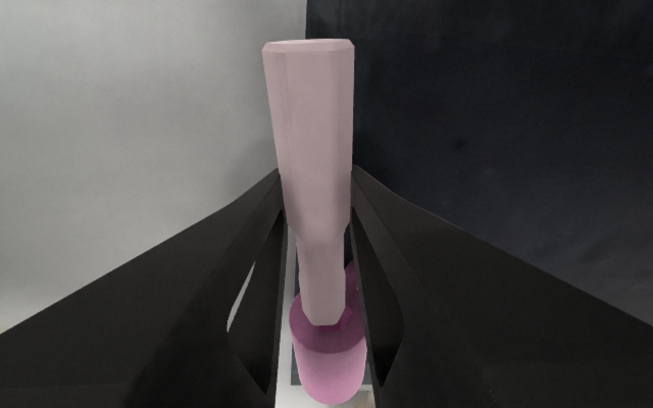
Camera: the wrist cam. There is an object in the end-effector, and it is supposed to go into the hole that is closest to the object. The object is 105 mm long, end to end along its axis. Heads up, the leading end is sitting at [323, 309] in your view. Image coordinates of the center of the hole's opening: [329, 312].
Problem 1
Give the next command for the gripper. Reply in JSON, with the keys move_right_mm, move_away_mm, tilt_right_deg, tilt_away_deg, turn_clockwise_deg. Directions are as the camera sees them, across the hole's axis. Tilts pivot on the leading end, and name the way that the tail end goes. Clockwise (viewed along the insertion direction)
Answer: {"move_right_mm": 2.5, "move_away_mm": 3.2, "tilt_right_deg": 0, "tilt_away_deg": -2, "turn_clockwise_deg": 0}
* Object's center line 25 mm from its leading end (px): [321, 270]
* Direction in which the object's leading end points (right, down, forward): [0.03, 0.83, 0.55]
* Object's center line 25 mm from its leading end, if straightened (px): [322, 272]
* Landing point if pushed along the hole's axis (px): [324, 318]
